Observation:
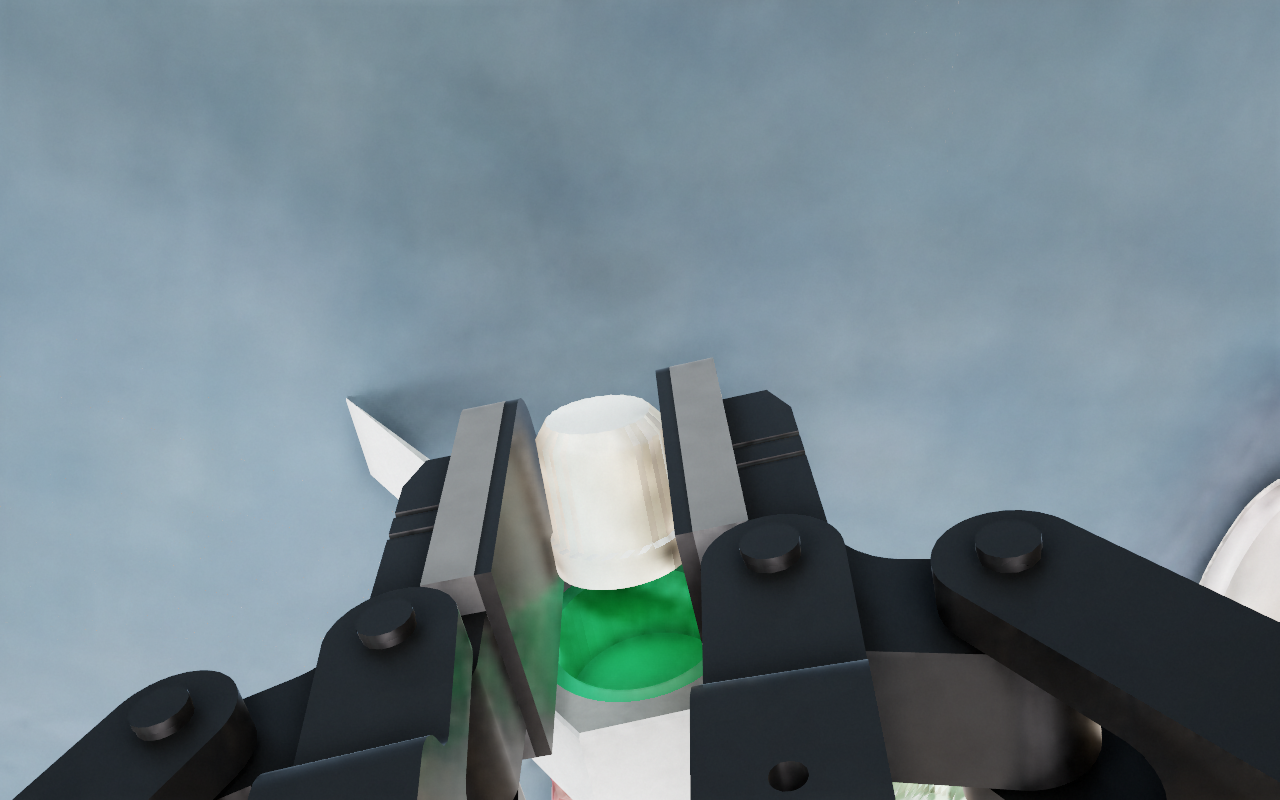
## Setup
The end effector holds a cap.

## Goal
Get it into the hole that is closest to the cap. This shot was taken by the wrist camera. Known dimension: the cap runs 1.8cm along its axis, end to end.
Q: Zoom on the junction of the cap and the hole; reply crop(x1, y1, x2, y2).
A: crop(330, 320, 770, 760)
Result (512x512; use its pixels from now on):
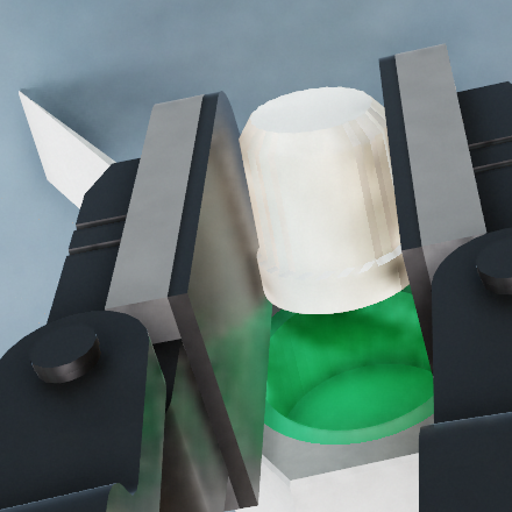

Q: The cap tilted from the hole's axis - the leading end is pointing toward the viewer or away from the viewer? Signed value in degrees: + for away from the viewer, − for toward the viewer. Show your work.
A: If it were straight, the cap would be seen about 51° from end-on
It's seen about 64° from end-on
Its rear end leans 64 - 51 = 13° away from the viewer, so its leading end points toward the viewer
So: -13

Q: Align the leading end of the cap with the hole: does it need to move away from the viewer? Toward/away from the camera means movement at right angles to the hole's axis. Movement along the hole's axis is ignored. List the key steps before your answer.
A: Leading end at [343, 274], hole at [358, 356]
Gap along the axis ≈ 7.1 mm
Pushed straight in, it lands at [354, 327]
Its miss has a component of 28.5 px away from the viewer
Scale that way ≈ 6.73 px/mm
Offset = 28.5 / 6.73 = 4.2 mm
So: No
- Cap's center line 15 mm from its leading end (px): [317, 134]
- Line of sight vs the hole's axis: 48 degrees
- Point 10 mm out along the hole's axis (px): [342, 279]
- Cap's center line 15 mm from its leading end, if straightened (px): [318, 151]
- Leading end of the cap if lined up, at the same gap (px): [346, 302]
